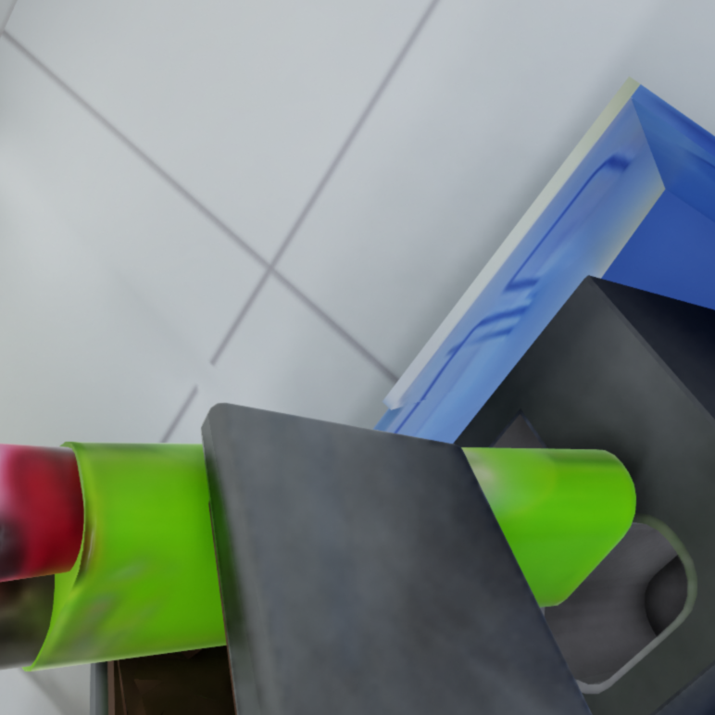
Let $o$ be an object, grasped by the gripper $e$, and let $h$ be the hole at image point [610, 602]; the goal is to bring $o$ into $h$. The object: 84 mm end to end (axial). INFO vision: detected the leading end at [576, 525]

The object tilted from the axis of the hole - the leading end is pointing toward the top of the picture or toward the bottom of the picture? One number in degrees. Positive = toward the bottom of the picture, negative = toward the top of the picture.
-0.5
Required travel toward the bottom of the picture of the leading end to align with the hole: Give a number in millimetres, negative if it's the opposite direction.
11
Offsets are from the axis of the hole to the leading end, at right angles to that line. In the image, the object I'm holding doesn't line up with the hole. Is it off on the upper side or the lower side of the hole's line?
upper
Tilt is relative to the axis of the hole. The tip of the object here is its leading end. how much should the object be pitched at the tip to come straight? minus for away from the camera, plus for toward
-3.8°
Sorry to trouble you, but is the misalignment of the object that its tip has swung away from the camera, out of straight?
No
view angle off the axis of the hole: 36.0°
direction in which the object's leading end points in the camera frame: [0.79, 0.11, 0.61]
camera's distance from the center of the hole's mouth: 13.3 cm
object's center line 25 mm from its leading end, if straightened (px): [448, 529]
